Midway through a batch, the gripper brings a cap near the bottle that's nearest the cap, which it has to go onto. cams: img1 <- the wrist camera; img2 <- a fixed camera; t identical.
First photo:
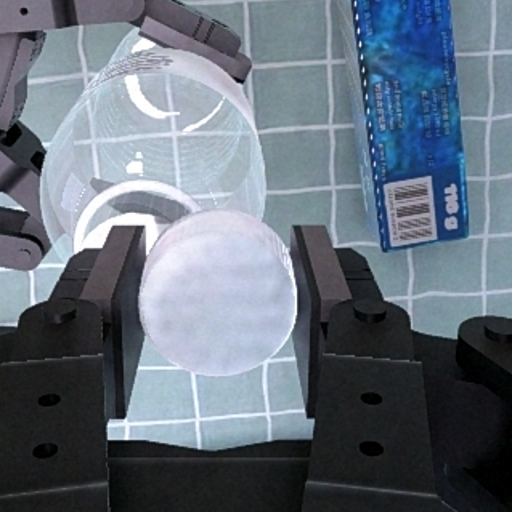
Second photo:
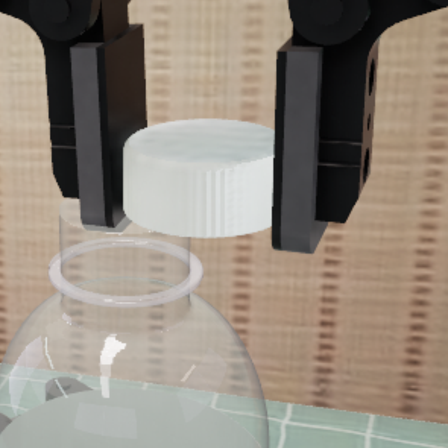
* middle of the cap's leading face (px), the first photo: [218, 278]
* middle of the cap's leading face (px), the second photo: [204, 208]
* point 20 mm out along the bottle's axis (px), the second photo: [122, 111]
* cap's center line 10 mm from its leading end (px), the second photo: [204, 158]

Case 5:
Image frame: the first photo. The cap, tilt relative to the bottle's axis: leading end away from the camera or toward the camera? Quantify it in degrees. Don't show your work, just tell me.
1 deg away
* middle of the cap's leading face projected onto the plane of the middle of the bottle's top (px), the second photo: [204, 217]
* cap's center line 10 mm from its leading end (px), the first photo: [218, 300]
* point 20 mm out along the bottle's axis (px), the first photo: [129, 319]

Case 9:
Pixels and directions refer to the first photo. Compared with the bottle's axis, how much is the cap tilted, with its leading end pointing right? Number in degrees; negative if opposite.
1
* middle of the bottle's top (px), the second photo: [124, 207]
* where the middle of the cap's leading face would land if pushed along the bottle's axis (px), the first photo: [218, 274]
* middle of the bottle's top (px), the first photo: [139, 272]
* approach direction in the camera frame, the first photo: [-0.05, -0.30, 0.95]
